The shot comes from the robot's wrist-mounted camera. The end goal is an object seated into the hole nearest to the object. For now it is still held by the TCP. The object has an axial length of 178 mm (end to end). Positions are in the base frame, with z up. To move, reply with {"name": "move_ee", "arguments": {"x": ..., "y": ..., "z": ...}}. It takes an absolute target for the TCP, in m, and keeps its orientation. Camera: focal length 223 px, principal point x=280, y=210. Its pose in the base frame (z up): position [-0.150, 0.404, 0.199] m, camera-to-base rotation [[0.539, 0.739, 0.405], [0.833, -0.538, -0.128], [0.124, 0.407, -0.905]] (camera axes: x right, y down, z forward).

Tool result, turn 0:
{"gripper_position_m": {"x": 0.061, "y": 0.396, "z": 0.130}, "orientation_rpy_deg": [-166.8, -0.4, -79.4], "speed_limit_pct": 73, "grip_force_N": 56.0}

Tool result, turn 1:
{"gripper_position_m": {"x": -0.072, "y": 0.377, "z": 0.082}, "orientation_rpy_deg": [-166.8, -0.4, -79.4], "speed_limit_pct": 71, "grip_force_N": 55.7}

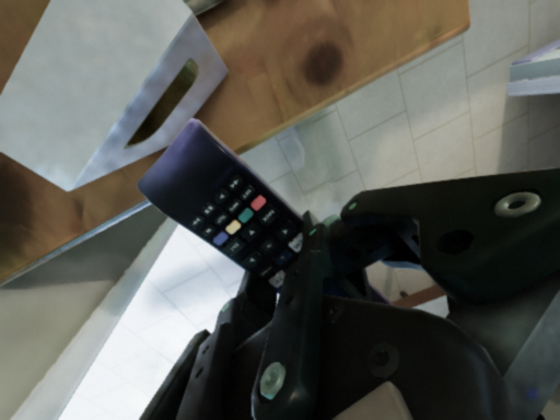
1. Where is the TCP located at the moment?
{"x": -0.072, "y": 0.377, "z": 0.082}
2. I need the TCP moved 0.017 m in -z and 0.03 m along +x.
{"name": "move_ee", "arguments": {"x": -0.042, "y": 0.377, "z": 0.065}}
